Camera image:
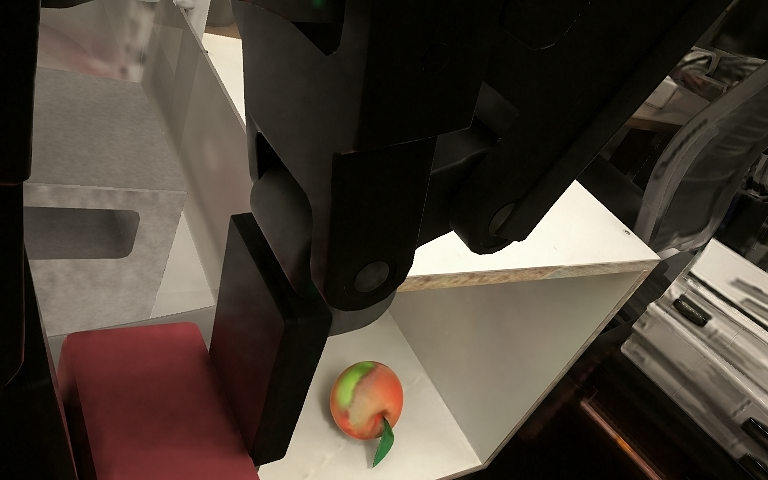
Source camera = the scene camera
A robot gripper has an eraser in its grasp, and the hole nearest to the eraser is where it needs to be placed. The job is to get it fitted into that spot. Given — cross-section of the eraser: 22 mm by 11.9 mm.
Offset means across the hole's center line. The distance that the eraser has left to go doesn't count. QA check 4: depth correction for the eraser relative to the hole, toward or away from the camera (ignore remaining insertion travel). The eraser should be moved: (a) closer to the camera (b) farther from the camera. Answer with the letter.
b
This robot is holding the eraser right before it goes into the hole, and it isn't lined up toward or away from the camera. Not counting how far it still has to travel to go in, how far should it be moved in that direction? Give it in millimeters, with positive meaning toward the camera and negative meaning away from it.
-5 mm
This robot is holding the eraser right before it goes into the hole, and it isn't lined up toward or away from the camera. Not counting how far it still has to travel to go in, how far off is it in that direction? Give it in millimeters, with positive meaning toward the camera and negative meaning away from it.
+5 mm
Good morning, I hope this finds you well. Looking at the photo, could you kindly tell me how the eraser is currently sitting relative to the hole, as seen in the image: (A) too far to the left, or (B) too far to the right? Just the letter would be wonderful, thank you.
B
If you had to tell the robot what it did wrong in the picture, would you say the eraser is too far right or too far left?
I'd say it's too far right.
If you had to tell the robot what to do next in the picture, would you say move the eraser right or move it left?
I'd say move it left.
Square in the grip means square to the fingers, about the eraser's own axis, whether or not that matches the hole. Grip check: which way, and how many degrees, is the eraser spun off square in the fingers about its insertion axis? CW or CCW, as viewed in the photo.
CW 11°
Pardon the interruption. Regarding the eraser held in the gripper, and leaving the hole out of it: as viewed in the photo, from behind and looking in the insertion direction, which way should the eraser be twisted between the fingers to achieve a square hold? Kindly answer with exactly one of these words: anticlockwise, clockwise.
anticlockwise
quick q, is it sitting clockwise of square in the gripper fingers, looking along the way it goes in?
yes
